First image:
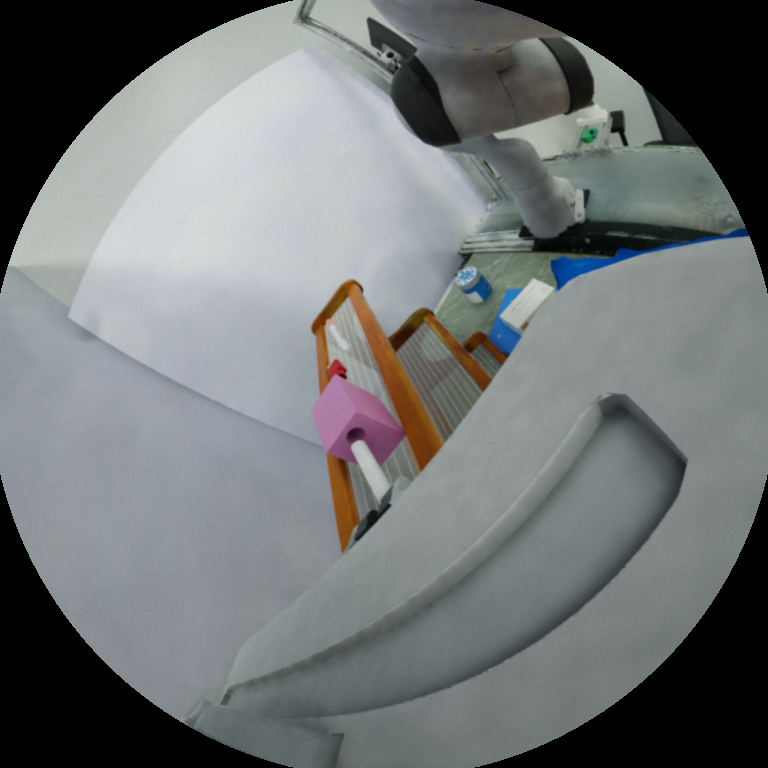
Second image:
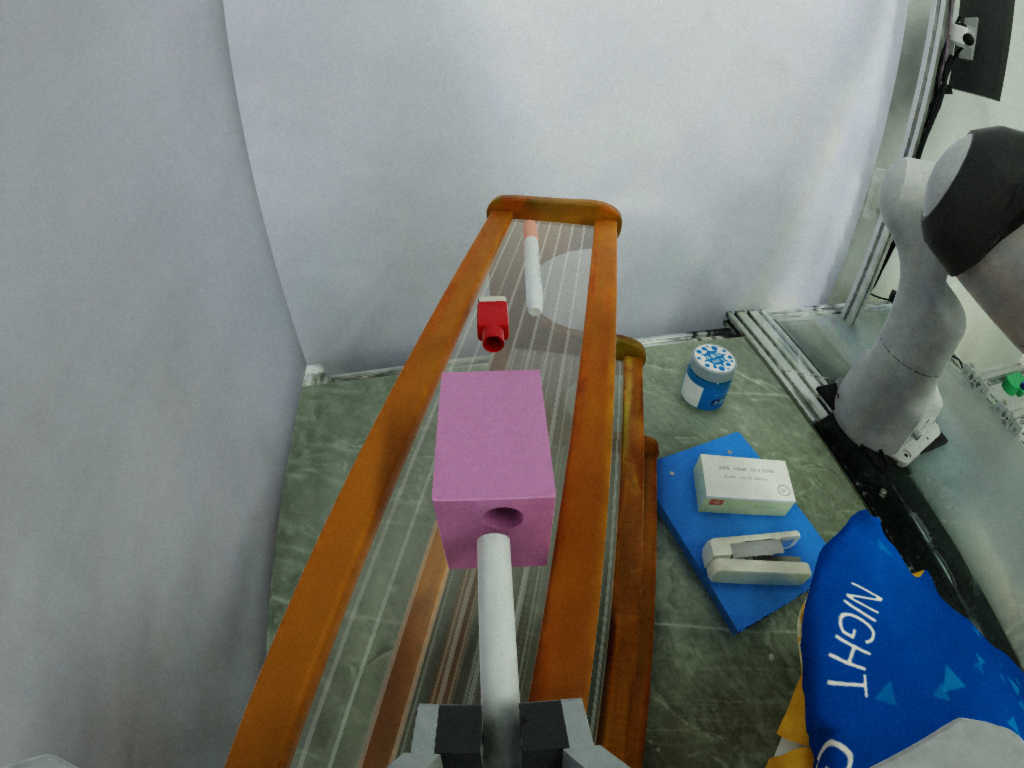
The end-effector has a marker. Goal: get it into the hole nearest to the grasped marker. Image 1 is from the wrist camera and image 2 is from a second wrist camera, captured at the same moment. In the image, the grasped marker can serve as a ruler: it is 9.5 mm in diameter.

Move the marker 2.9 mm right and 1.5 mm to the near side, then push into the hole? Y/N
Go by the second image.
Yes. It's already straight, so go ahead.
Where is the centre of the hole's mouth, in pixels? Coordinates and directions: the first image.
(355, 435)
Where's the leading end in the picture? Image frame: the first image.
(358, 446)
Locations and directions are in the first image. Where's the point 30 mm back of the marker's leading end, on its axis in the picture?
(376, 479)
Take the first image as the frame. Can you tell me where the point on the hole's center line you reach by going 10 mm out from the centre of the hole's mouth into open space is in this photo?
(361, 445)
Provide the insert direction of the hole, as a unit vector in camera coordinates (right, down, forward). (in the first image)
[-0.38, -0.42, 0.82]
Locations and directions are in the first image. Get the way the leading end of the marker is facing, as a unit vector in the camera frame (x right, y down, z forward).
[-0.39, -0.42, 0.82]
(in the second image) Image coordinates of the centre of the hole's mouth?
(502, 518)
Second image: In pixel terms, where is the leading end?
(493, 541)
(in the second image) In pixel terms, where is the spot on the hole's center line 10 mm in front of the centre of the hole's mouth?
(503, 547)
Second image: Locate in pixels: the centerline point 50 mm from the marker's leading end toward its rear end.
(501, 711)
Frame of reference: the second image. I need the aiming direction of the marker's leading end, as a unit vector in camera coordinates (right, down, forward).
[-0.05, -0.68, 0.73]
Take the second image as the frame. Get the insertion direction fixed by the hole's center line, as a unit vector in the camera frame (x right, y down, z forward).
[-0.05, -0.67, 0.74]
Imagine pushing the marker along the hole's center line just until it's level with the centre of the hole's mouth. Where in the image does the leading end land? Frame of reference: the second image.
(493, 521)
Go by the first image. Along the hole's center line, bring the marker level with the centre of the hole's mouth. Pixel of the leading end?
(355, 439)
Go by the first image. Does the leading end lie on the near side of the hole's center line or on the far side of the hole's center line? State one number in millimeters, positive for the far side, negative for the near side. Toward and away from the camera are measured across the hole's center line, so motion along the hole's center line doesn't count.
+2.9
